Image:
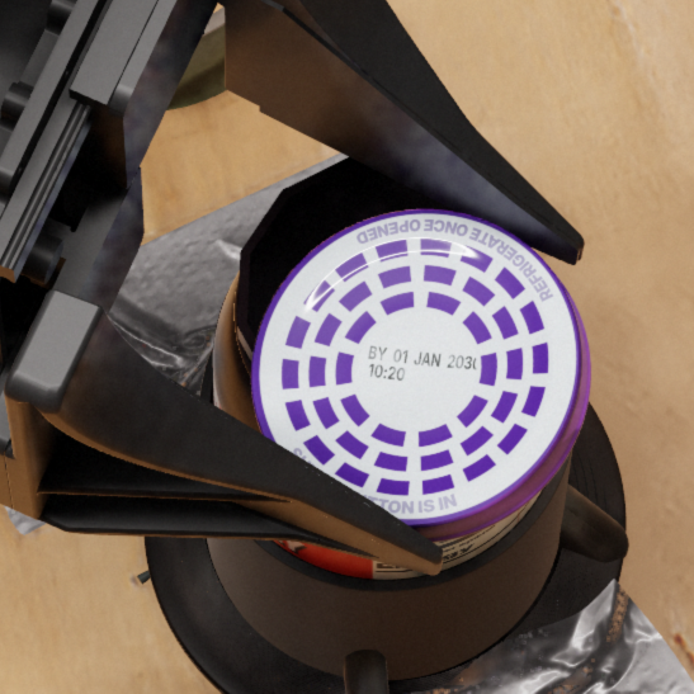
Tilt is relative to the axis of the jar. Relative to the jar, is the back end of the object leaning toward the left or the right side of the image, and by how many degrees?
Toward the left side, 10.3 degrees
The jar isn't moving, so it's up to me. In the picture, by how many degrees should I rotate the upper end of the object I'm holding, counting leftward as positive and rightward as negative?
-10.3°
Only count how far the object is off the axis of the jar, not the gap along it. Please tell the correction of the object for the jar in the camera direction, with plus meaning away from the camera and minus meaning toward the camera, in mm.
+22.8 mm
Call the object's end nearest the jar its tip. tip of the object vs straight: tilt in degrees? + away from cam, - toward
+2.0°
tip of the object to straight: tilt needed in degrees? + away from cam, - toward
-2.0°
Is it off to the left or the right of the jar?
right
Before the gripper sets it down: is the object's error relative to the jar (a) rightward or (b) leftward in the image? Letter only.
a
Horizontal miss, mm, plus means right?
7.3 mm
